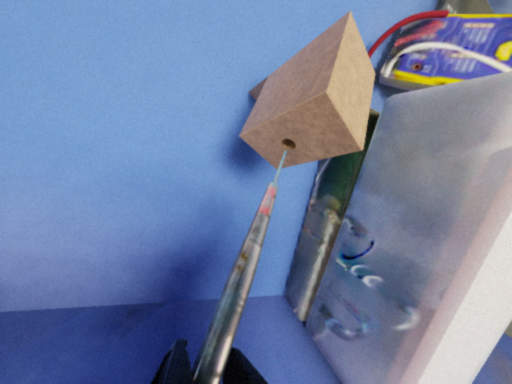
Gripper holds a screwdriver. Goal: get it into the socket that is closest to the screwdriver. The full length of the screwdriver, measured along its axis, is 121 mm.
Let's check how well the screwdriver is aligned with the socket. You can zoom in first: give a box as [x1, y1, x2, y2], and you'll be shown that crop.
[240, 120, 340, 220]
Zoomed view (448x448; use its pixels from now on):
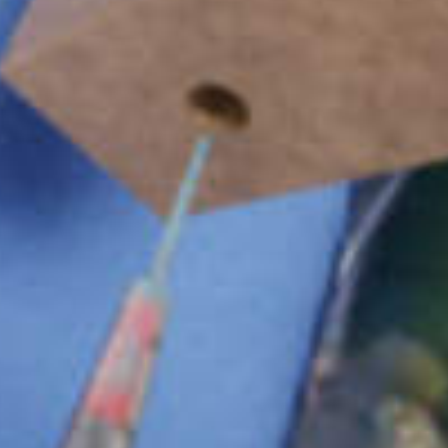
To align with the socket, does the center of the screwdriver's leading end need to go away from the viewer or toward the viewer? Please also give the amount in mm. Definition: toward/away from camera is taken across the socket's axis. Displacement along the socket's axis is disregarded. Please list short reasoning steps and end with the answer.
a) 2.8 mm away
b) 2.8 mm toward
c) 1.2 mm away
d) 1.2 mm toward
Leading end at (205, 140), socket at (218, 108)
Gap along the axis ≈ 2.3 mm
Pushed straight in, it lands at (211, 123)
Its miss has a component of 16.8 px away from the viewer
Scale that way ≈ 5.97 px/mm
Offset = 16.8 / 5.97 = 2.8 mm
Answer: b
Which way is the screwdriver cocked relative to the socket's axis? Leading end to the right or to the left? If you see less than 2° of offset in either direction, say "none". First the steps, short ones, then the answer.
Leading end at (205, 140)
30 mm back along its center line: (117, 389)
If it were straight, that would be at (117, 391)
The difference has a component of 0.2 px to the left
At about 10.66 px/mm, that's 0.2 / 10.66 = 0.0 mm
Its rear end leans asin(0.0 / 30) = 0° that way
Answer: none
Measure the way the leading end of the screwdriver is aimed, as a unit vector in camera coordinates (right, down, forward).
[0.34, -0.86, 0.37]
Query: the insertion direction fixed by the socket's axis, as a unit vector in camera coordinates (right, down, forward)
[0.34, -0.87, 0.36]
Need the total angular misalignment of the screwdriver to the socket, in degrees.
1°
